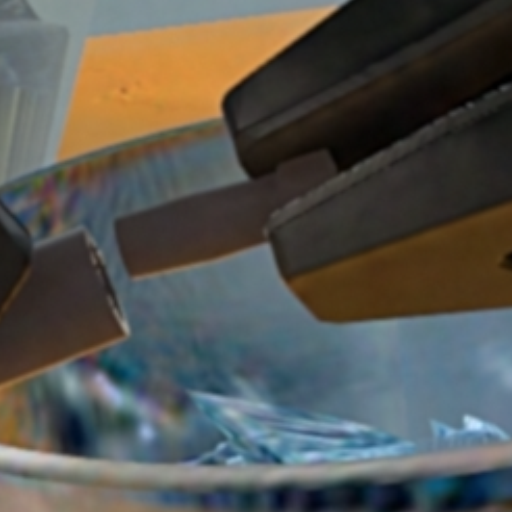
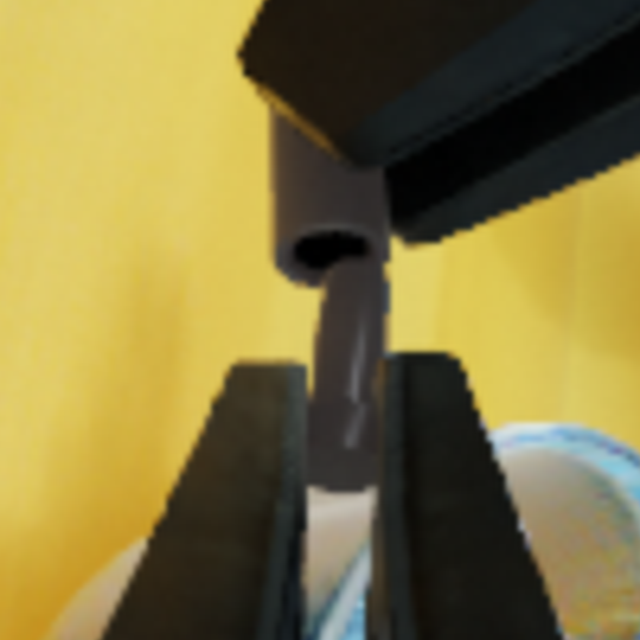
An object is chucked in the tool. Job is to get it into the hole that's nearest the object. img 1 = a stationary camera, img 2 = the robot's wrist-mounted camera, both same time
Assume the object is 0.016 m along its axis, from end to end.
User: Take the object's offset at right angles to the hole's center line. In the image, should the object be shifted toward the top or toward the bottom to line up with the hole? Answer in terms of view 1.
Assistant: Toward the bottom
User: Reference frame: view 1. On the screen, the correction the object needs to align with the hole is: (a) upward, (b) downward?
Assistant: (b) downward
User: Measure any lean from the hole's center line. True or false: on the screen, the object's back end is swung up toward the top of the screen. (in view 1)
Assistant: False
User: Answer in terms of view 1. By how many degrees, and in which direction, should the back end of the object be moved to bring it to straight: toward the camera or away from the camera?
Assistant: 3°, away from the camera
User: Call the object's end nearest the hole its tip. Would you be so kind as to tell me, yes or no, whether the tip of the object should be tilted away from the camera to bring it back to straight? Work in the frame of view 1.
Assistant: No
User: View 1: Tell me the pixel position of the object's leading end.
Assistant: (123, 249)
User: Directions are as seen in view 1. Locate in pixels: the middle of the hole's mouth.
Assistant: (105, 281)
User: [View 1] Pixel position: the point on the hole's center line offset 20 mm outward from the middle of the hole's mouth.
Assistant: (368, 181)
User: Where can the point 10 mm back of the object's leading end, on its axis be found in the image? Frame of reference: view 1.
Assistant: (257, 211)
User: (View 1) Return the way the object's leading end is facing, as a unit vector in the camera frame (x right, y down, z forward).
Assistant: [-0.96, 0.27, 0.04]
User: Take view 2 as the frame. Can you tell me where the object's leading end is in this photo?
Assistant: (357, 277)
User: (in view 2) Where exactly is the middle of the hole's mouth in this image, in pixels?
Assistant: (331, 256)
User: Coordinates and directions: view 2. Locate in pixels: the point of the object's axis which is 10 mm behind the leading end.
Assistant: (346, 394)
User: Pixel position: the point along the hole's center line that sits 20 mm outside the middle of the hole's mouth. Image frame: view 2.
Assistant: (338, 502)
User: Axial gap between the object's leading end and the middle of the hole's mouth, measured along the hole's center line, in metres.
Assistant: 0.0019 m
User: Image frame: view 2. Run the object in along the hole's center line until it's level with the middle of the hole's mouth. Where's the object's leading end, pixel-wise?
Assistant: (356, 256)
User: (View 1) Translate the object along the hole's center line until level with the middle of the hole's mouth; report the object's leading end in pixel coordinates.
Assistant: (97, 259)
